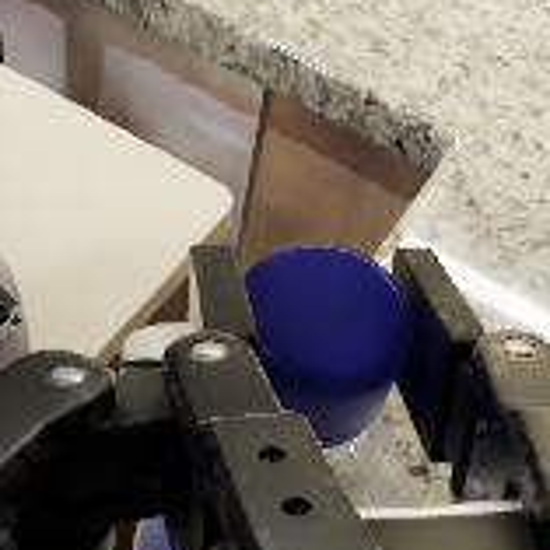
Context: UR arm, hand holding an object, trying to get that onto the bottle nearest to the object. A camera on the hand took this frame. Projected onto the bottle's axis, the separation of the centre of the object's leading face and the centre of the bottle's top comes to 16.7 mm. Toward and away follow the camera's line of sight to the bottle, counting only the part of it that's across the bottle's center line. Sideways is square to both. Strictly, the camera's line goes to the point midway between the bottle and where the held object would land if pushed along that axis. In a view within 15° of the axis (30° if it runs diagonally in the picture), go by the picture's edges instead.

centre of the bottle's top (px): (332, 424)
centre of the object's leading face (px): (305, 376)
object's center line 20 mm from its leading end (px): (324, 314)
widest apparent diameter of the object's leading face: 166 px
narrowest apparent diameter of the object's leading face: 141 px
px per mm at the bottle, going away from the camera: 4.4
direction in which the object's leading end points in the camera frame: [-0.03, 0.64, 0.77]
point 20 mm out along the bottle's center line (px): (355, 368)
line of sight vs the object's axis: 32 degrees
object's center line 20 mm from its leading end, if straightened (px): (327, 310)
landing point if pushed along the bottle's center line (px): (290, 421)
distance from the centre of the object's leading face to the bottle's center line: 8.4 mm
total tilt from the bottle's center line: 2 degrees
